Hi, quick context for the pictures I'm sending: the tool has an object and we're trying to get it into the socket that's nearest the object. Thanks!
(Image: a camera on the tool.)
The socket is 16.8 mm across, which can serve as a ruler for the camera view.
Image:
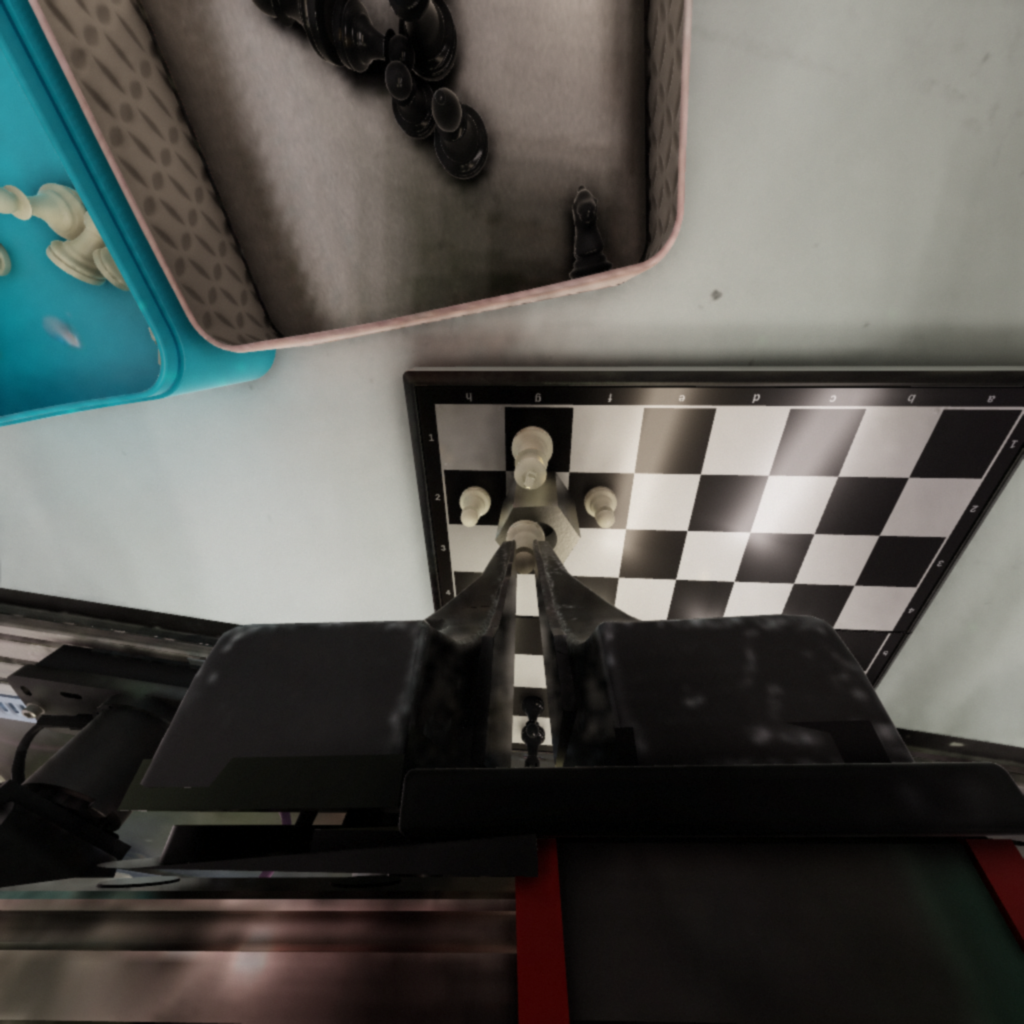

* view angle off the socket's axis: 31 deg
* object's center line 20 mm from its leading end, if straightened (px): (523, 563)
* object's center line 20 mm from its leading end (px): (523, 562)

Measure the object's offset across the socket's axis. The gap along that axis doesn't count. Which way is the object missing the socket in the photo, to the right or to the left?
It's missing it to the left.

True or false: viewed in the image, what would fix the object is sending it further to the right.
True
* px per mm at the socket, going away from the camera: 2.0

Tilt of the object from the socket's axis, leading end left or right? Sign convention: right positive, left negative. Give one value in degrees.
0
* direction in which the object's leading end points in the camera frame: [0.07, -0.44, 0.90]
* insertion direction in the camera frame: [0.07, -0.46, 0.89]
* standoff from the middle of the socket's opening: 3 mm
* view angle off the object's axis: 30 deg

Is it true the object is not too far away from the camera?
Yes

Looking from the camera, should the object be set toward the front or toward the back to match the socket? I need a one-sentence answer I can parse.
It should be set toward the back.
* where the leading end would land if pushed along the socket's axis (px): (526, 532)
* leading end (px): (525, 536)
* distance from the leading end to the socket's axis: 6 mm
